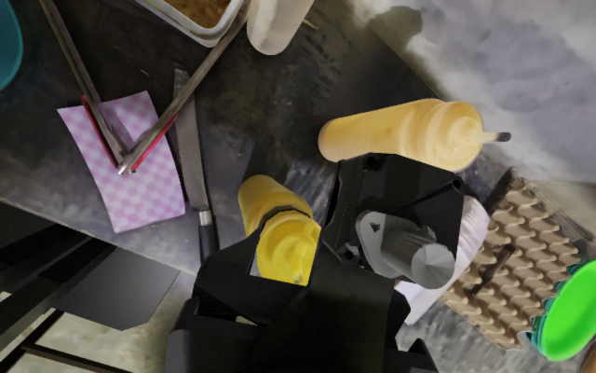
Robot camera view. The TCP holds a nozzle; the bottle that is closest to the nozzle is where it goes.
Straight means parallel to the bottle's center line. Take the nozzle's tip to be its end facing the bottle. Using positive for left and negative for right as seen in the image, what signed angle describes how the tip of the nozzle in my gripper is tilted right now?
-10°

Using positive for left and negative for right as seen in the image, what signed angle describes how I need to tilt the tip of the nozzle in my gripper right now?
10°

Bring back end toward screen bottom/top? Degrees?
Toward screen bottom, 4°

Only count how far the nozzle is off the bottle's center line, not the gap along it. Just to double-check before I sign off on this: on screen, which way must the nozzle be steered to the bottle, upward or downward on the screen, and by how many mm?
Upward, 5.5 mm

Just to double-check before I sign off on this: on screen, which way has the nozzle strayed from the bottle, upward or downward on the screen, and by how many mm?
Downward, 5.5 mm

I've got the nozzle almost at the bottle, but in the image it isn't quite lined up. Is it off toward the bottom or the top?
bottom
